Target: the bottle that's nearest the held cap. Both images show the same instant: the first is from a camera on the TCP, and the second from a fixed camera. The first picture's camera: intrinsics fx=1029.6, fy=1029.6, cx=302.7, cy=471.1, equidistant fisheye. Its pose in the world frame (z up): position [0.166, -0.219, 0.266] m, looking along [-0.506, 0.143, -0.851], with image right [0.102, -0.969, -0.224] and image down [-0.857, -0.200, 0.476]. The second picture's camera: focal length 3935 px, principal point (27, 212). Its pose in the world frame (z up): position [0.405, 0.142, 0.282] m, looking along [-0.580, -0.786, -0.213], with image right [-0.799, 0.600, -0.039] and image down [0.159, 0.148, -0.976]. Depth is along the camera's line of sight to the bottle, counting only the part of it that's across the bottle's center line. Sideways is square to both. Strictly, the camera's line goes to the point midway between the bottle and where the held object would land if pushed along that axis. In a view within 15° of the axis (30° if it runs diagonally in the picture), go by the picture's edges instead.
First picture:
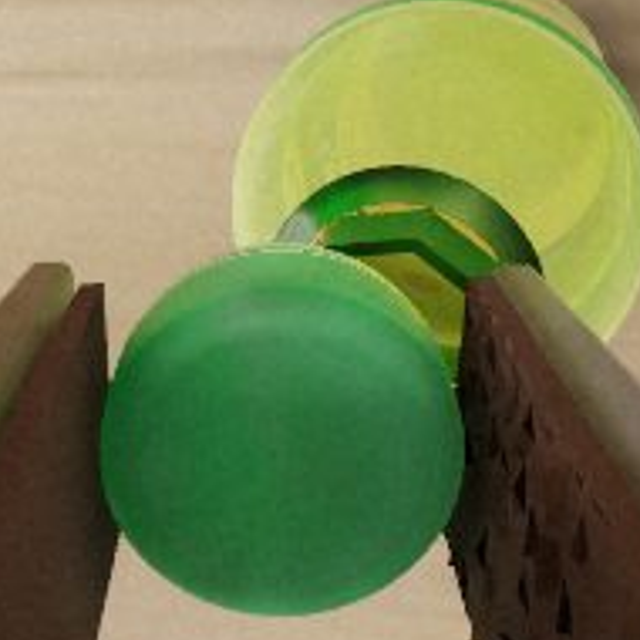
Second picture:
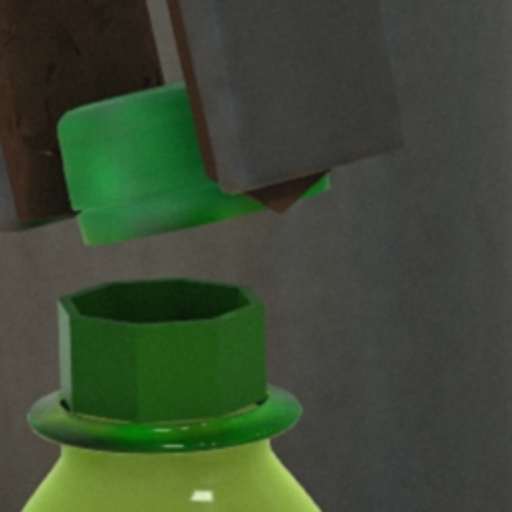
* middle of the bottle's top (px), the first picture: (384, 353)
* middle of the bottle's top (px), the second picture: (160, 300)
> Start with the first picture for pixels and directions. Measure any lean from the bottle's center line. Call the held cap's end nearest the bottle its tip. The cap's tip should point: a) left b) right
b
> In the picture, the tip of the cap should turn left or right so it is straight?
right
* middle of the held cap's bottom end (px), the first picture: (281, 396)
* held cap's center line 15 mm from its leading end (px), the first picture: (282, 472)
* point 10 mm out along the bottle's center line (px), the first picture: (367, 394)
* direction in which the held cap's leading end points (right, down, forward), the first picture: [-0.02, -0.46, 0.89]
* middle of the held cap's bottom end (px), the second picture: (207, 215)
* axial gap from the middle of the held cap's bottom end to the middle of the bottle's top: 11.2 mm
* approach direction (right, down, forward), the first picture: [0.22, -0.48, 0.85]
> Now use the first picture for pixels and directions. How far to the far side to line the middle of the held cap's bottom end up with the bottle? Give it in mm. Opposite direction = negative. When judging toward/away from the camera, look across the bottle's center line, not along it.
-3.5
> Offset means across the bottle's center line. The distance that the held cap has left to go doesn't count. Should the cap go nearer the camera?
Yes
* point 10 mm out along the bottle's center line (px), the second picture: (157, 217)
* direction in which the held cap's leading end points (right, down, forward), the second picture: [0.23, 0.97, 0.05]
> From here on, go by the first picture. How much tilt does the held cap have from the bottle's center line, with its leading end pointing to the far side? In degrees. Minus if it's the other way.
7
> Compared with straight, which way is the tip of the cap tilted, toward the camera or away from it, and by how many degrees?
Away from the camera, 7°
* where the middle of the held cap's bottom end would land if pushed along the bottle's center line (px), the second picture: (210, 309)
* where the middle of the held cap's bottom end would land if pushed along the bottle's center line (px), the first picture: (308, 350)
